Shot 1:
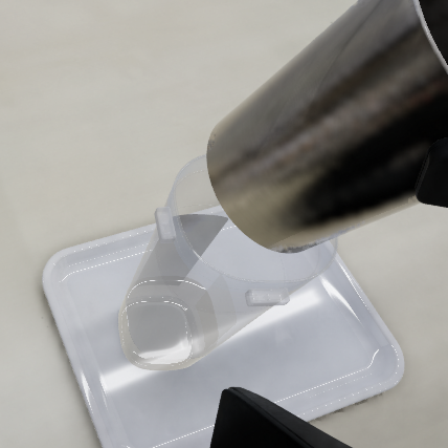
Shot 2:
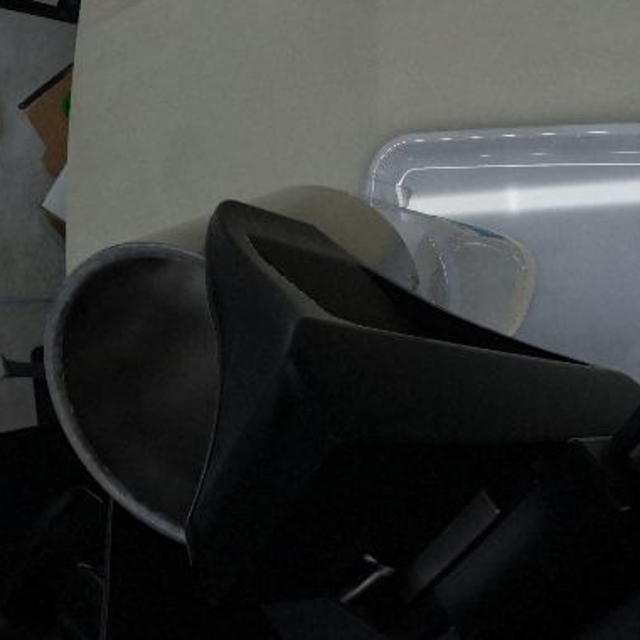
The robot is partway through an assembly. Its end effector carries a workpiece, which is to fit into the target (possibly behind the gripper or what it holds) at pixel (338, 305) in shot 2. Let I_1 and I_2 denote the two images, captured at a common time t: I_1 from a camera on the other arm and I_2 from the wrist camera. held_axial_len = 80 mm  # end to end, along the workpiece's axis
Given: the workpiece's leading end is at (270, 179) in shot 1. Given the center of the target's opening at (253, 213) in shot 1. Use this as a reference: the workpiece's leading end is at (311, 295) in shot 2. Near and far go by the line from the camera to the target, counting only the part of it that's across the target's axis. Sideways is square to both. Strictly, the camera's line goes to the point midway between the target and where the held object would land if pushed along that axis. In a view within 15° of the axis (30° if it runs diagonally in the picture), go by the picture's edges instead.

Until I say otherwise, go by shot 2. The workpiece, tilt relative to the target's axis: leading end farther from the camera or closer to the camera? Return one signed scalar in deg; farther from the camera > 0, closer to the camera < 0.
+12
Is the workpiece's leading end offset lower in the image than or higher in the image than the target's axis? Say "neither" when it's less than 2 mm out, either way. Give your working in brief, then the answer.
Leading end at (311, 295), target at (338, 305)
Gap along the axis ≈ 18.6 mm
Pushed straight in, it lands at (341, 291)
Its miss has a component of 13.2 px up in the image
Scale that way ≈ 2.92 px/mm
Offset = 13.2 / 2.92 = 4.5 mm
Answer: higher
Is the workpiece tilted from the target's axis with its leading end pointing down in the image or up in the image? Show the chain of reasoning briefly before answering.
Leading end at (311, 295)
50 mm back along its center line: (240, 359)
If it were straight, that would be at (195, 306)
The difference has a component of 57.2 px down in the image
At about 4.19 px/mm, that's 57.2 / 4.19 = 13.7 mm
Its tail end leans asin(13.7 / 50) = 16° that way, so its leading end points up in the image
Answer: up
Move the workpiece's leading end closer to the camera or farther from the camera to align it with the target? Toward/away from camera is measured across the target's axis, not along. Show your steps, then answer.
Shot 2: leading end at (311, 295), target at (338, 305)
Shot 1: leading end at (270, 179), target at (253, 213)
Let g be the gap along the axis, d the offset away from shot 2's camera, and s the offset downward in shot 2
s ≈ -4.5 mm
In shot 2 it looks 7.9 mm out along the axis: 0.53 g + 0.85 d + 0.02 s = 7.9
In shot 1 it looks 15.3 mm out along the axis: 0.69 g - 0.68 d - 0.24 s = 15.3
Solving: g = 18.5 mm, d = -2.1 mm
Answer: farther
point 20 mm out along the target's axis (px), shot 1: (275, 186)
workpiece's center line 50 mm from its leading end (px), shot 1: (387, 108)
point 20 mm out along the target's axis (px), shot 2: (305, 310)
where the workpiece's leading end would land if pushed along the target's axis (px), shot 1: (250, 205)
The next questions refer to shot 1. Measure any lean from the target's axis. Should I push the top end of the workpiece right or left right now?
Left
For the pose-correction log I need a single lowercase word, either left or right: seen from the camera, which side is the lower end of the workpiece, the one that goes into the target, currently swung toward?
left
